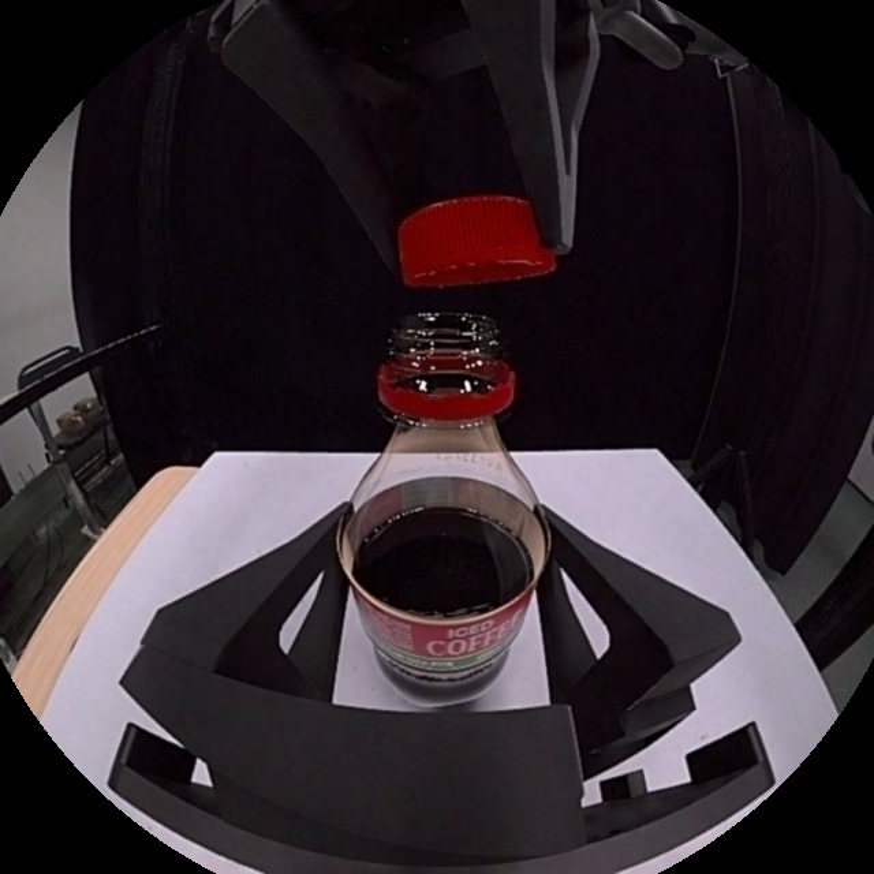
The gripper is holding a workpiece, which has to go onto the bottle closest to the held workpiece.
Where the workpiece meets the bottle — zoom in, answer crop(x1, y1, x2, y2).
crop(310, 170, 610, 470)
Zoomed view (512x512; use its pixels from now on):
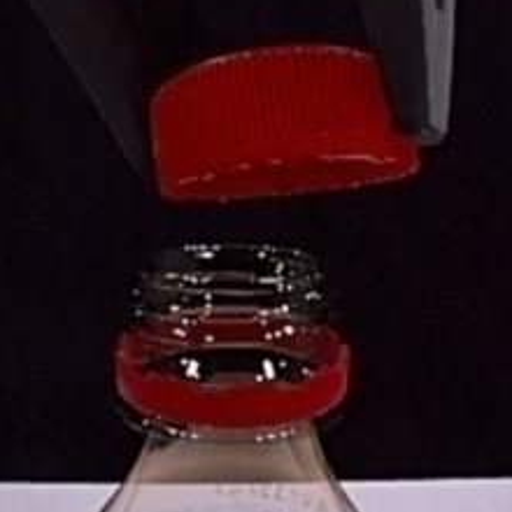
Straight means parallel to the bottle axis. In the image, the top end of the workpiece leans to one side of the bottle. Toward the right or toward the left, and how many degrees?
Toward the left, 8.0°
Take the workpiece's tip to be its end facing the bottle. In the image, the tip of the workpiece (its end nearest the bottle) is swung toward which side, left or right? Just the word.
right
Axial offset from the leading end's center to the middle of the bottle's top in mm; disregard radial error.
10 mm
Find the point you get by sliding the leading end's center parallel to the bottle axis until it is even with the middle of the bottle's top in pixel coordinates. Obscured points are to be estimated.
(287, 263)
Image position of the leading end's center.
(290, 183)
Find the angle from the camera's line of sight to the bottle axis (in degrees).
80.4 degrees
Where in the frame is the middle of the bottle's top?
(233, 258)
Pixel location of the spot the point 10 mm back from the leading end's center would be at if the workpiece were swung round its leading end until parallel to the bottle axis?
(291, 99)
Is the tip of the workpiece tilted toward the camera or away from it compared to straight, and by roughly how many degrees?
Toward the camera, 9.4°
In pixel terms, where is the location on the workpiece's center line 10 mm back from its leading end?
(279, 102)
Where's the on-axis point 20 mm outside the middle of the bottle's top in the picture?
(234, 98)
